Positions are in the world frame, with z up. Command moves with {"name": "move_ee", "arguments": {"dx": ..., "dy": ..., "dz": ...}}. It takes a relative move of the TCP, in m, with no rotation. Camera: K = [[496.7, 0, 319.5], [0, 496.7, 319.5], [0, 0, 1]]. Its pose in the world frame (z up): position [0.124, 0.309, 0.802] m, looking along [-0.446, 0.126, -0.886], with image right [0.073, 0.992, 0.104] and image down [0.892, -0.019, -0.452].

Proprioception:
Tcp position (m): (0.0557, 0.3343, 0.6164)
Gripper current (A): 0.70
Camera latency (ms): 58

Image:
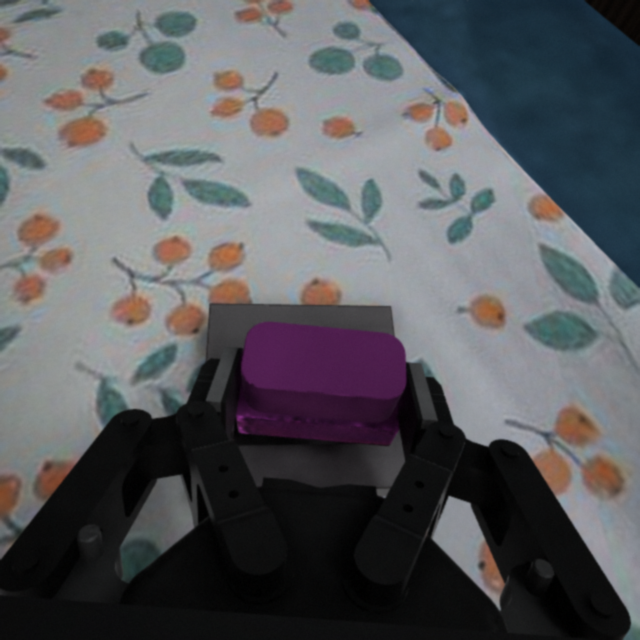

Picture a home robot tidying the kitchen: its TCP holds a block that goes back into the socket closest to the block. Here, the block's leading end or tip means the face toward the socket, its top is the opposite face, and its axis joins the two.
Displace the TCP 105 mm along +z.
{"name": "move_ee", "arguments": {"dx": 0.0000, "dy": 0.0000, "dz": 0.1050}}
